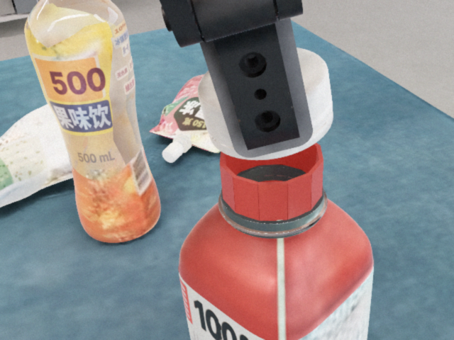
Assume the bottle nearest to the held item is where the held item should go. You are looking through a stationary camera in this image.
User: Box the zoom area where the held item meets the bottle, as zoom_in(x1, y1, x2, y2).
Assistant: zoom_in(190, 60, 410, 280)
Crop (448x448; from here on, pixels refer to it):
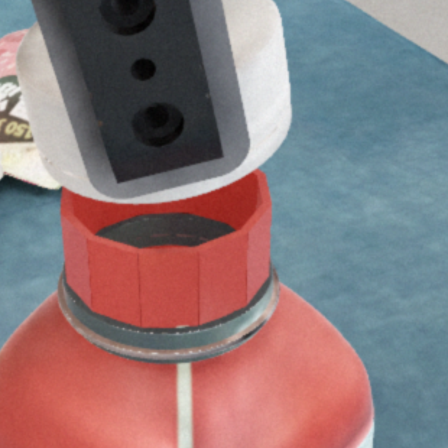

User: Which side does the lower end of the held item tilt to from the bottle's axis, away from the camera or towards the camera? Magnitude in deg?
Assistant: away, 4°

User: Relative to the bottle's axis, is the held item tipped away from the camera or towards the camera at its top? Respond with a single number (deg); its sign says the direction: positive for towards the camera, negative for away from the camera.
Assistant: 4

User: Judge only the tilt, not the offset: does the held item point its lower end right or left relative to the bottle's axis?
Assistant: right

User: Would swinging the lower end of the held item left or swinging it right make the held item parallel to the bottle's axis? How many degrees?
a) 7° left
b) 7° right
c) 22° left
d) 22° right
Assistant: a
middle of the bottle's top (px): [164, 193]
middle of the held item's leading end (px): [162, 127]
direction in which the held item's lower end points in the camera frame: [0.20, 0.78, 0.60]
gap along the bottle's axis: 11.3 mm
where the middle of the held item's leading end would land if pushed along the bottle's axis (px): [164, 187]
